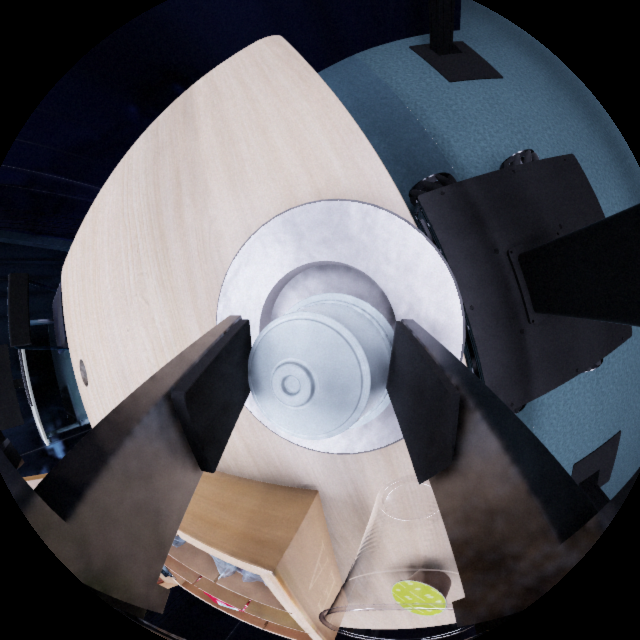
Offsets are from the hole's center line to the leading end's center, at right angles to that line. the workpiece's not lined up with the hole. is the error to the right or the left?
to the right
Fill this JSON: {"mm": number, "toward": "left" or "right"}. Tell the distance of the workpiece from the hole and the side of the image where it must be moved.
{"mm": 4.9, "toward": "left"}
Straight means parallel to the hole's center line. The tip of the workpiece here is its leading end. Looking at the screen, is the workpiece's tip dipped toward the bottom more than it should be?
Yes
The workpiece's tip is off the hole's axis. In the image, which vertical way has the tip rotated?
Down
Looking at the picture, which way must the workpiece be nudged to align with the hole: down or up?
Up
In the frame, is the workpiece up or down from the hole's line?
It's down from the line in the frame.
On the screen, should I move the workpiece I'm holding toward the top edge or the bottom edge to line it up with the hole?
top
